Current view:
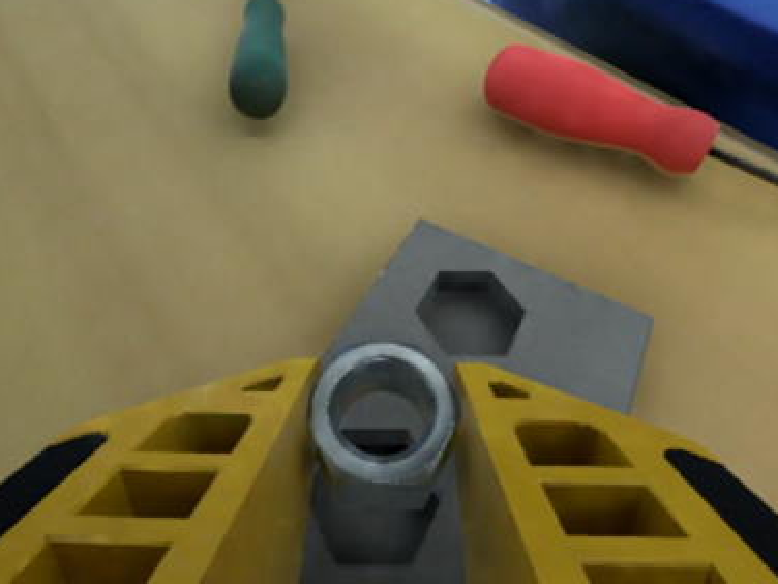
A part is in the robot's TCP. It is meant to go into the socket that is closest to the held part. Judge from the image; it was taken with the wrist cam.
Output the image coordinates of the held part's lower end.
(381, 437)
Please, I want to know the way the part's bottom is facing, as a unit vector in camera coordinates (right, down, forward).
[-0.02, 0.74, 0.67]
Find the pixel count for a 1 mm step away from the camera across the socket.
5.7
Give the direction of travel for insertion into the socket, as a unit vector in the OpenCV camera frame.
[0.00, 0.70, 0.72]
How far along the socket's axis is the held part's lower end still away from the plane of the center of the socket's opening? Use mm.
Can't tell exactly from nearly end-on: roughly 20 to 33 mm. A side view would help.
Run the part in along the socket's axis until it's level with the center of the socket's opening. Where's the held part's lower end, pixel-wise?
(382, 479)
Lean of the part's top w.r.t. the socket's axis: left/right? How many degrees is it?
right, 1.4°
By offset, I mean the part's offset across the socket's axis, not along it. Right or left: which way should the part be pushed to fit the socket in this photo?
It should be pushed to the left.
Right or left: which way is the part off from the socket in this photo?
It's off to the right.
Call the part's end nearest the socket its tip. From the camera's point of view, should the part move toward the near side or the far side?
Toward the near side.
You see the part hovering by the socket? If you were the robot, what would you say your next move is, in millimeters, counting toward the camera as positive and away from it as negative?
+2.0 mm
